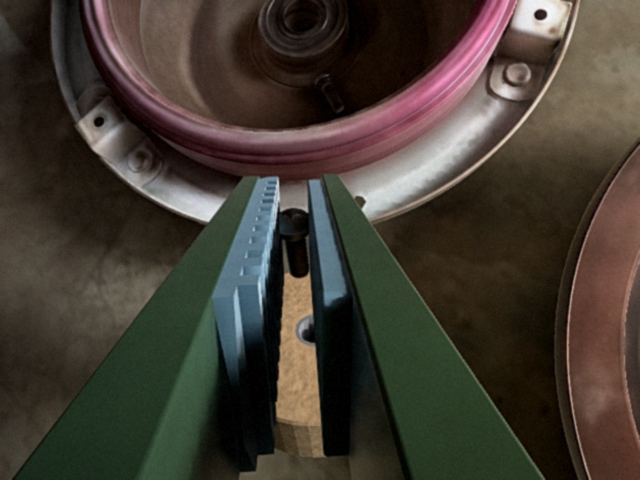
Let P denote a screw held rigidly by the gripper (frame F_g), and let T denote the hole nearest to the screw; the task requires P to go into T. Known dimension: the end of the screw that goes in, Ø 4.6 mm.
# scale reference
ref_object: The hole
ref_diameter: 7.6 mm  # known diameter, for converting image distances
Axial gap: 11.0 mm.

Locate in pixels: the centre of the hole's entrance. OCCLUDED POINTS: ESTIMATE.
[315, 329]

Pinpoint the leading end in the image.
[299, 272]

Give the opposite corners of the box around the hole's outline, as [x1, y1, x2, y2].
[298, 316, 332, 342]

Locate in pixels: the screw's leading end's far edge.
[299, 265]

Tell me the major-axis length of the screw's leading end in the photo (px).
20 px

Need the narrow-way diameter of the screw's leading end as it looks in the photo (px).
13 px

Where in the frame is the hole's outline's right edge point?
[331, 327]

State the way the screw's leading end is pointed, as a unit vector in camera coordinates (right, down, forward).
[0.08, 0.80, 0.60]

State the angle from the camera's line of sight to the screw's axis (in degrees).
48°

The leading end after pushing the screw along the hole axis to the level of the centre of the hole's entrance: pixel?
[304, 305]

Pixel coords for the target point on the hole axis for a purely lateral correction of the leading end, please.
[311, 295]

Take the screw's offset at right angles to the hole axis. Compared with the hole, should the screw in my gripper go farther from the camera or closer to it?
It should go closer to the camera.

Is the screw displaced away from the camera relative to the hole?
Yes

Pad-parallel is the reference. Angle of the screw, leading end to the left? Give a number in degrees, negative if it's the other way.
-4

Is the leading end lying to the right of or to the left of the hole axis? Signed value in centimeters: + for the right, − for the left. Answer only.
-0.20
